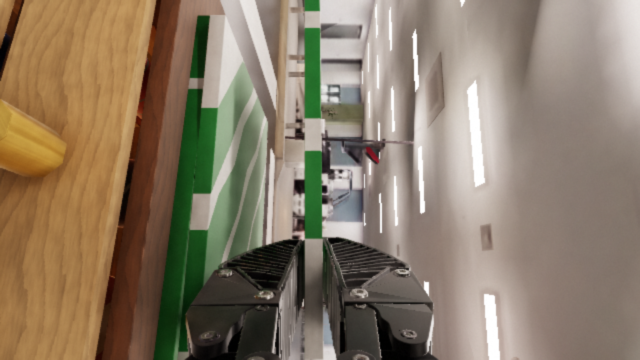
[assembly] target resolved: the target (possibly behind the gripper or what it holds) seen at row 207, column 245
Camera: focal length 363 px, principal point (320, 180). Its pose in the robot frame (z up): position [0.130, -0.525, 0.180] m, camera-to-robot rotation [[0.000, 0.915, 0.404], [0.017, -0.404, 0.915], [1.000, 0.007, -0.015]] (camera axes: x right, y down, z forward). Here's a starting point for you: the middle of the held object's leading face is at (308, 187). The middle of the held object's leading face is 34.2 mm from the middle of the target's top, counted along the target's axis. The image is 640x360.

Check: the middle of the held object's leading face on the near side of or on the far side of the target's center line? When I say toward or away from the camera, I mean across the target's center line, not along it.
far side

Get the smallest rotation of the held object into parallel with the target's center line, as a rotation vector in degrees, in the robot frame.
[1, 0, 0]

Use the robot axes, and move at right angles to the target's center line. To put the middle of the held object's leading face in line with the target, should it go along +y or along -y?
-y

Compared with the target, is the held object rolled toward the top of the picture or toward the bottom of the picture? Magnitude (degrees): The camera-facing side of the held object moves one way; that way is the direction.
down, 2°

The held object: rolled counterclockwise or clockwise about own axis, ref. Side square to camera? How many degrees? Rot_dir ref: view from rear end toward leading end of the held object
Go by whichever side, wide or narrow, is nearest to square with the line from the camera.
clockwise, 10°

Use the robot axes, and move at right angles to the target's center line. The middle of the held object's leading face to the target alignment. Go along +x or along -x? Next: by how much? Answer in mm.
+x, 7.0 mm

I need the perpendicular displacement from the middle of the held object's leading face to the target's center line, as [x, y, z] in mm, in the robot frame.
[7.0, -12.3, 0.0]

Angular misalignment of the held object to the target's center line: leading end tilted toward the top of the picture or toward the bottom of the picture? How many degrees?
down, 1°

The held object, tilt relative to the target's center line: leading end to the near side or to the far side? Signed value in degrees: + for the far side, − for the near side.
-1

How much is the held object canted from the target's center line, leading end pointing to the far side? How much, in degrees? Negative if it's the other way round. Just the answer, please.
-1

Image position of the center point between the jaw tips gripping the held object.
(313, 265)

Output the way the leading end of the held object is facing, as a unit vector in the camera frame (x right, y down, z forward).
[-1.00, 0.01, 0.00]

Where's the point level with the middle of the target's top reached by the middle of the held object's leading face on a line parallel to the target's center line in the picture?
(248, 186)

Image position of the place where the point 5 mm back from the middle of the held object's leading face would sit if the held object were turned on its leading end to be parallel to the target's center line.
(317, 187)

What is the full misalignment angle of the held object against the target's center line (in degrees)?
1°

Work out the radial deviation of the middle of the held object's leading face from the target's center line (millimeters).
14.2 mm
